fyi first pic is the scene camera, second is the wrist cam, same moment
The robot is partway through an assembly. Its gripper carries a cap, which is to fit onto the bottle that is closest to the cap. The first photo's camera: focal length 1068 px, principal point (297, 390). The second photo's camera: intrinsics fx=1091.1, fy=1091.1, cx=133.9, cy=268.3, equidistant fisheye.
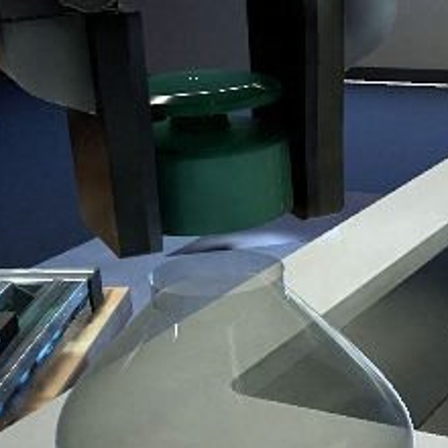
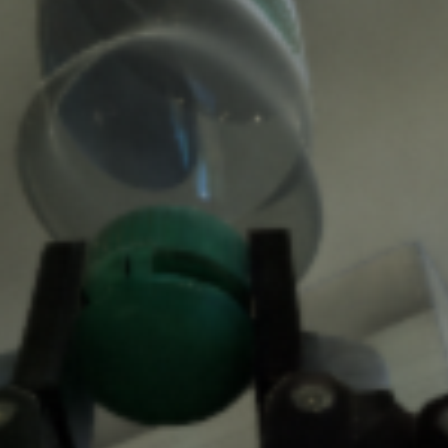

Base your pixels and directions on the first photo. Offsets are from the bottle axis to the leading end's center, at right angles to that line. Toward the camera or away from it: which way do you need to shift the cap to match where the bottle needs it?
Toward

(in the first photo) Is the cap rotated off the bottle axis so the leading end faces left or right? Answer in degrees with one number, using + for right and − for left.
0

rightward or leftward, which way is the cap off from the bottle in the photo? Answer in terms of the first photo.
leftward

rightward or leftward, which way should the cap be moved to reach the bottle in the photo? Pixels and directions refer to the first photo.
rightward

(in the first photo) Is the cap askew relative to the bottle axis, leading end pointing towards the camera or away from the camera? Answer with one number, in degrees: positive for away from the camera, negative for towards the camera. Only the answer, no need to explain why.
1
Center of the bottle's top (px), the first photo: (219, 295)
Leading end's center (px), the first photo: (207, 209)
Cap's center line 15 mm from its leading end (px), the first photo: (199, 121)
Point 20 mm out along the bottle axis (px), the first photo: (208, 181)
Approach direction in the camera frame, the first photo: [0.06, 0.90, 0.43]
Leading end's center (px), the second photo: (169, 281)
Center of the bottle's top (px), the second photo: (166, 264)
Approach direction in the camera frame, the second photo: [0.06, -0.54, 0.84]
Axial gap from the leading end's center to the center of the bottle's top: 13.7 mm
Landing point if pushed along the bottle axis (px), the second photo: (171, 238)
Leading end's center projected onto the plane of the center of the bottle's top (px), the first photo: (214, 284)
